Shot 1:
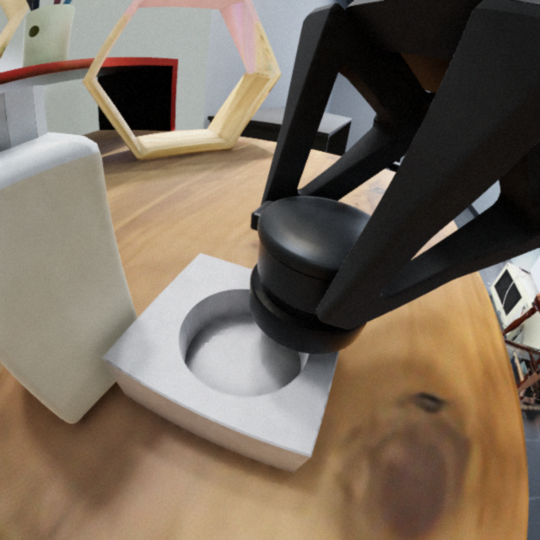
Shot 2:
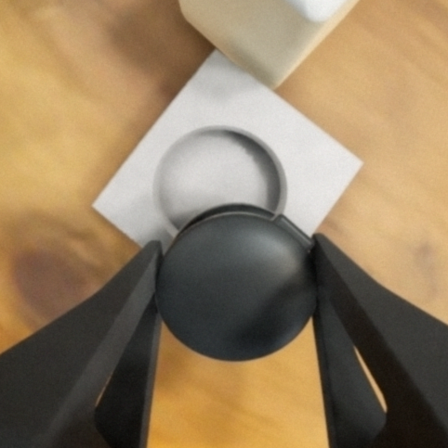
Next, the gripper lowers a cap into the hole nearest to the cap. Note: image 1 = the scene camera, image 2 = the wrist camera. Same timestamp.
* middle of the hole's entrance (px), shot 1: (244, 335)
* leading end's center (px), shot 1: (307, 305)
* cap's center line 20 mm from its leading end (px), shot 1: (319, 262)
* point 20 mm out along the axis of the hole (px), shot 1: (247, 292)
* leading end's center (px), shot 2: (236, 265)
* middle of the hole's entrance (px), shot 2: (220, 191)
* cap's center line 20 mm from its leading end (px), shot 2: (239, 281)
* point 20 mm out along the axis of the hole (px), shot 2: (220, 194)
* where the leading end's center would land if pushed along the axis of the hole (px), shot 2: (235, 263)
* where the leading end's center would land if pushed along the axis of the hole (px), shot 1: (306, 312)
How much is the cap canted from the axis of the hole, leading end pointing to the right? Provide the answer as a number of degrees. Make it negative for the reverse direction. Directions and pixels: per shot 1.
0
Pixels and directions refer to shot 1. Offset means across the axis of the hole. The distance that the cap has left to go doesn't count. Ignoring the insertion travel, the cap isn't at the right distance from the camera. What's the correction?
Bring it closer to the camera.
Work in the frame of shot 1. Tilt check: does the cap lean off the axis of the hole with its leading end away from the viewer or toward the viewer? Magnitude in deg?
0 deg
